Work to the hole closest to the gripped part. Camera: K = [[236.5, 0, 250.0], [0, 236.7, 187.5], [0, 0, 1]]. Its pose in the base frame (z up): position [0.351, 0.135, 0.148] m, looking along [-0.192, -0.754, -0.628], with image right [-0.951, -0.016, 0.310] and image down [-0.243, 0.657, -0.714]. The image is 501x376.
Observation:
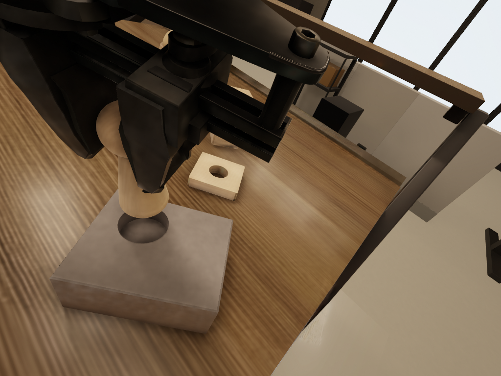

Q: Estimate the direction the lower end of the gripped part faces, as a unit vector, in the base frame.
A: [-0.04, -0.27, -0.96]
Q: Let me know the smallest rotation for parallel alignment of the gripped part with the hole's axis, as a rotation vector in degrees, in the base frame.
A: [16, -2, 0]
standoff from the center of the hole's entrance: 16.6 mm
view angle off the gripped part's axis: 30°
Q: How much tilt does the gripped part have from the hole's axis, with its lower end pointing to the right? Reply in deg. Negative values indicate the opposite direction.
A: 7
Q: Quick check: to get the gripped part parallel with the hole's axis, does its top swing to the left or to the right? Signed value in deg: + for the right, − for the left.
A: 7
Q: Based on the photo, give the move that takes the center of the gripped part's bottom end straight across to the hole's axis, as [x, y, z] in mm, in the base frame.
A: [-1.6, 4.2, 0.0]
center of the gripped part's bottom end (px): [144, 197]
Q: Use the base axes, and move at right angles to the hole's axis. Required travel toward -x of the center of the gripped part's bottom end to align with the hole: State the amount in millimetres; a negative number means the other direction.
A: 1.6
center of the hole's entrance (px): [144, 223]
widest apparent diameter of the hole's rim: 51 px
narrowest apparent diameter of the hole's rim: 37 px
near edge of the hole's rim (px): [143, 243]
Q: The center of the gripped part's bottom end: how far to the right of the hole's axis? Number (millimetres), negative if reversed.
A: -0.3
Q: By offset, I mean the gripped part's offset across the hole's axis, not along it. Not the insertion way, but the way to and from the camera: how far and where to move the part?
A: 4.5 mm closer to the camera
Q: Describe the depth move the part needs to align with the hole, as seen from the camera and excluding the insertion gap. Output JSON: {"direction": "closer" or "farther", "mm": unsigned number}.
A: {"direction": "closer", "mm": 4.5}
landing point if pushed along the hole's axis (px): [143, 217]
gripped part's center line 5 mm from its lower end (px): [143, 192]
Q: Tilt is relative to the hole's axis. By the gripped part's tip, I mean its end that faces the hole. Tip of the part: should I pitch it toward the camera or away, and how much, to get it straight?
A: Toward, 14°
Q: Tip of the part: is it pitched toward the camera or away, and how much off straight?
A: Away, 14°
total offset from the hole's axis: 4.5 mm
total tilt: 16°
